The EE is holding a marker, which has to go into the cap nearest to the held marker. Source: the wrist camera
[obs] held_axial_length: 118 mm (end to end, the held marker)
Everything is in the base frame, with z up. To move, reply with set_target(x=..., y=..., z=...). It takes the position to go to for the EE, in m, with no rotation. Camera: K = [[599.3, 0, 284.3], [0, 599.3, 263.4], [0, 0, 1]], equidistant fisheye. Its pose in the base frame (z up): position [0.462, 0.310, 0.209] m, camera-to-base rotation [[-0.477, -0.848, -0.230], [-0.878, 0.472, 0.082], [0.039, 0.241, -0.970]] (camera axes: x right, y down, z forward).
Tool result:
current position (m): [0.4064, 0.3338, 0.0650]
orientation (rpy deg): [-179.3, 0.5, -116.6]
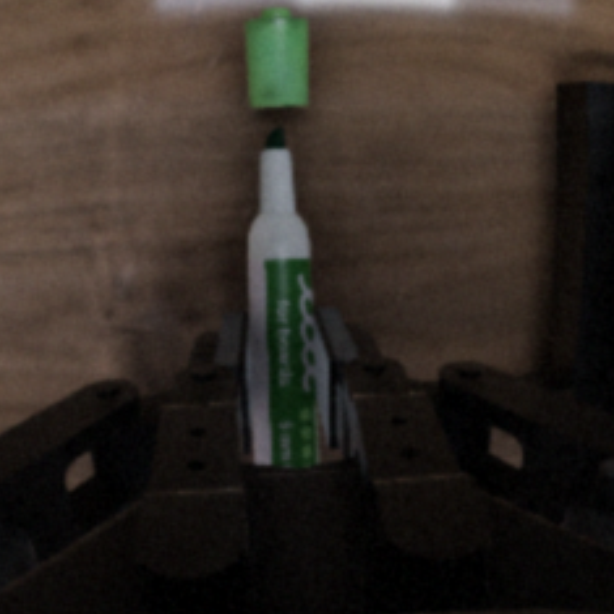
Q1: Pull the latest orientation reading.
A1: [-179.3, 0.5, -116.6]
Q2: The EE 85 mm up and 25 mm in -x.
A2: set_target(x=0.3814, y=0.3338, z=0.1500)
